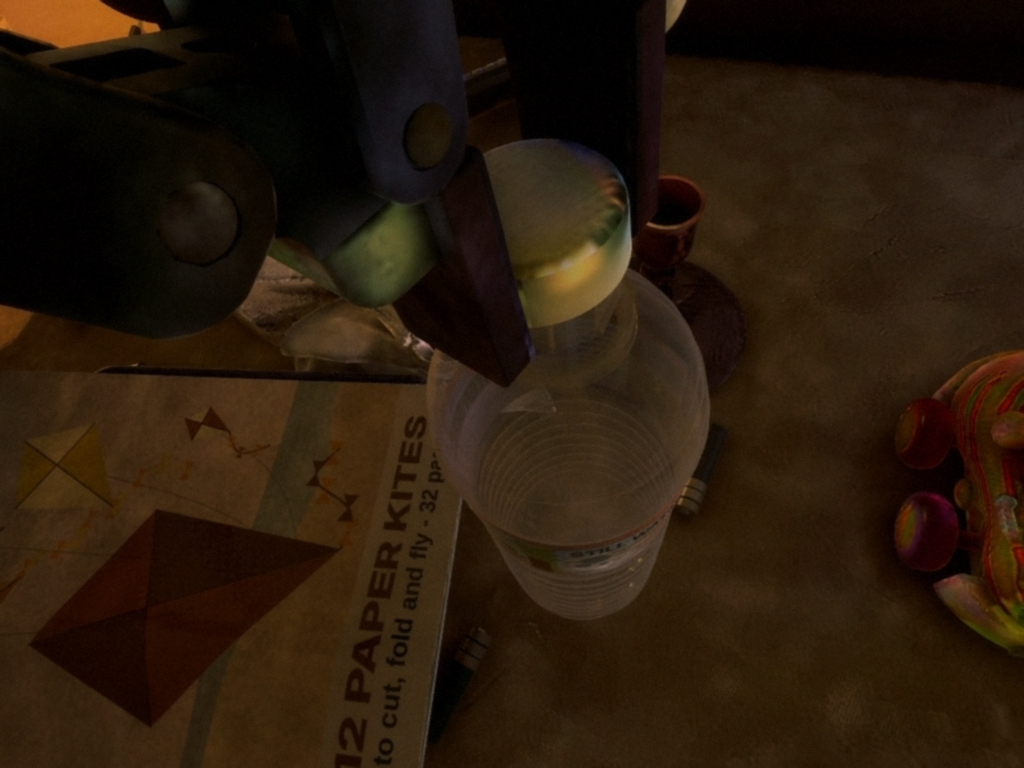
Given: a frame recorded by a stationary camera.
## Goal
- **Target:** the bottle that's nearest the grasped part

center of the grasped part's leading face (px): (536, 253)
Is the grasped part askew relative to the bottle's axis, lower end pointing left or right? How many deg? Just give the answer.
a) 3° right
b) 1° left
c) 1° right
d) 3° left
a
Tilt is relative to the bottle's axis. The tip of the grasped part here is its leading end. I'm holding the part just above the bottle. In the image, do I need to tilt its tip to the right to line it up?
No
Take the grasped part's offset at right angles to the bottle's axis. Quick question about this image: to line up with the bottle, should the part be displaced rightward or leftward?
It should be displaced rightward.
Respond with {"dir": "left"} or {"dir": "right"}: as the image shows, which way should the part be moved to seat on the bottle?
{"dir": "right"}
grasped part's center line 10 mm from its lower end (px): (525, 203)
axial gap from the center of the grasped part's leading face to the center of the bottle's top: 7.7 mm
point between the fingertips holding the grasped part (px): (533, 271)
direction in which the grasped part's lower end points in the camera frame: [0.18, 0.52, 0.83]
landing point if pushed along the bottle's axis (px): (540, 284)
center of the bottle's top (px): (550, 271)
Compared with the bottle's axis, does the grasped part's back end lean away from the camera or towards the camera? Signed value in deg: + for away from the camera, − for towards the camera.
3
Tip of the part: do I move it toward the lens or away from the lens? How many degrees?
Away from the lens, 3°
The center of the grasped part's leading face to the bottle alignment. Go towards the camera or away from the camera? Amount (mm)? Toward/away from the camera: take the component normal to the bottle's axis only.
away, 2.5 mm
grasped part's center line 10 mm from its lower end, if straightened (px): (529, 205)
